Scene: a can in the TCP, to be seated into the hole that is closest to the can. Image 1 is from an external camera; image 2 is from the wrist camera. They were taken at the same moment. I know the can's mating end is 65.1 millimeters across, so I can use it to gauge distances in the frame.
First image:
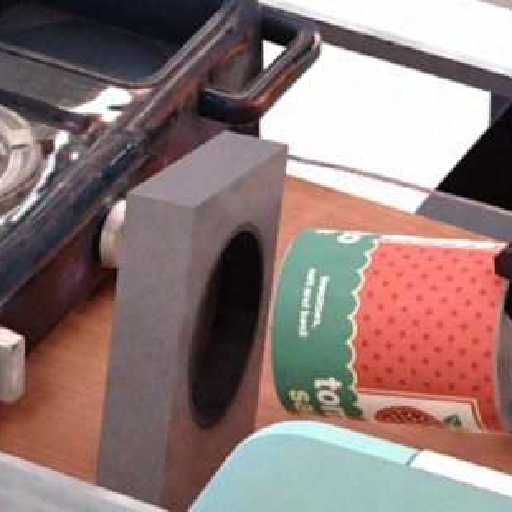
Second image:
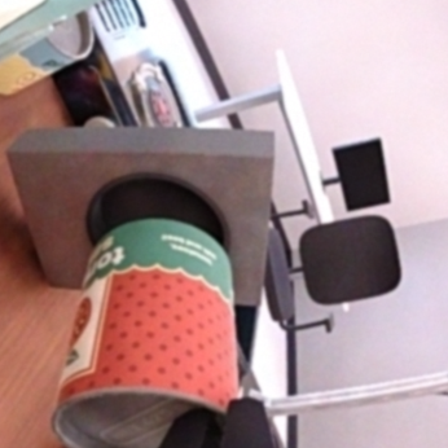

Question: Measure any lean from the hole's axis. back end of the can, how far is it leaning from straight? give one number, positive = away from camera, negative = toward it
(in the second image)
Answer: -2.6°

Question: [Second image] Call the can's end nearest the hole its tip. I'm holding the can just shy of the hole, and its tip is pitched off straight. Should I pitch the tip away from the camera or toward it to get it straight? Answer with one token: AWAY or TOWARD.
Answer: TOWARD

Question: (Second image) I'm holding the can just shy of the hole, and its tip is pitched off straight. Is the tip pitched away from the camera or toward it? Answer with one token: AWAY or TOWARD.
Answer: AWAY

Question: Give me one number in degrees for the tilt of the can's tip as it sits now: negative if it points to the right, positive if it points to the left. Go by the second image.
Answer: +7.3°

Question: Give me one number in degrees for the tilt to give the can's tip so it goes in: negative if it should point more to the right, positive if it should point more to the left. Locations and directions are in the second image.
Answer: -7.3°

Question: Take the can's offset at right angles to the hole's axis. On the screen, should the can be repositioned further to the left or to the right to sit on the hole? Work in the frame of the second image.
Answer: It should be repositioned further to the left.

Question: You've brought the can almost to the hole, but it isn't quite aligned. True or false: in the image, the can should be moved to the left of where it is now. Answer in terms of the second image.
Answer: True

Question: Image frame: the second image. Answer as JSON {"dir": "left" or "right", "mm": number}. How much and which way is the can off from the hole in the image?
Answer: {"dir": "right", "mm": 7}
